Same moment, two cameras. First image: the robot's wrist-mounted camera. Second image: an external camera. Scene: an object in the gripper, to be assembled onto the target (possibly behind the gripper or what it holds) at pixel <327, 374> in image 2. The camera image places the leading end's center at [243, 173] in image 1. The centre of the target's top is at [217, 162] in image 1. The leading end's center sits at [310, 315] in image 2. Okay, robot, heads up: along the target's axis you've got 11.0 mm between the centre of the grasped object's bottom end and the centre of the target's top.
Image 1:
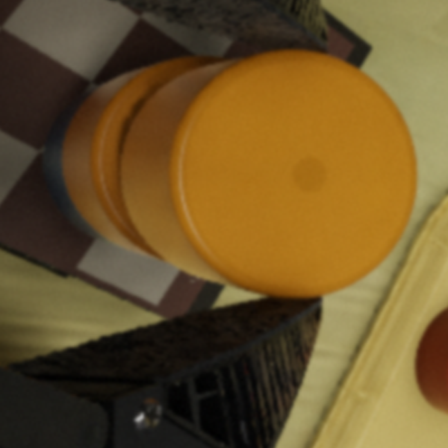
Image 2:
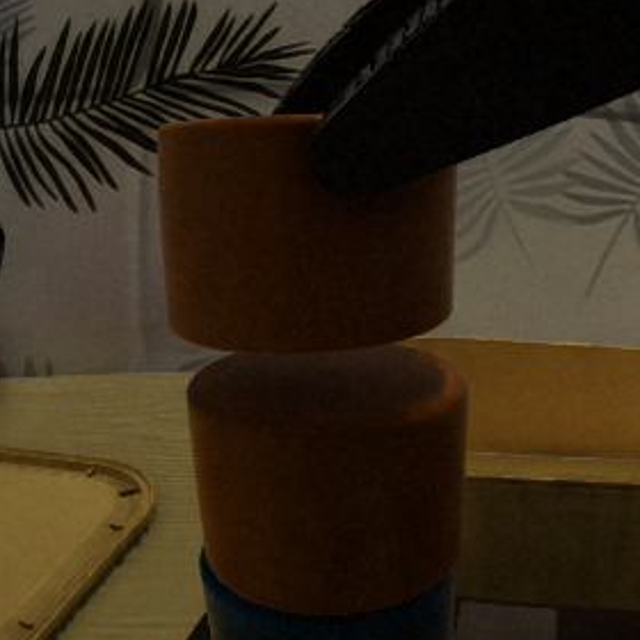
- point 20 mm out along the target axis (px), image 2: [326, 269]
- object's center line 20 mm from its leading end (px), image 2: [308, 209]
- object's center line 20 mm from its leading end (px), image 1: [277, 174]
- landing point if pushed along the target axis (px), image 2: [310, 371]
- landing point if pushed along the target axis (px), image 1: [228, 173]
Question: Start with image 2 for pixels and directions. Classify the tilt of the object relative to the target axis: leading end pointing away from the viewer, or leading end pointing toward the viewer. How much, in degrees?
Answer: 1° away
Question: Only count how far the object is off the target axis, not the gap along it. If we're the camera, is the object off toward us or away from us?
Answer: away from us
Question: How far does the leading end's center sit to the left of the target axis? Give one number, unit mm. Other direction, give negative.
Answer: 3
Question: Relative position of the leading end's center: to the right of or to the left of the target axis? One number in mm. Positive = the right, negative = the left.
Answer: -3
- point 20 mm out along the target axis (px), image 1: [246, 163]
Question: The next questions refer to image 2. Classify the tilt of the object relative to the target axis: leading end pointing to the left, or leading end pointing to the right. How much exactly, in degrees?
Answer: 1° right
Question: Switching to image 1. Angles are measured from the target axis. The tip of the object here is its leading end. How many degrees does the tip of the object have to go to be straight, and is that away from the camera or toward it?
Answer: 2°, away from the camera
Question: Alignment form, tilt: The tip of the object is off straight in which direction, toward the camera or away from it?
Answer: The tip is off straight by 2° toward the camera.
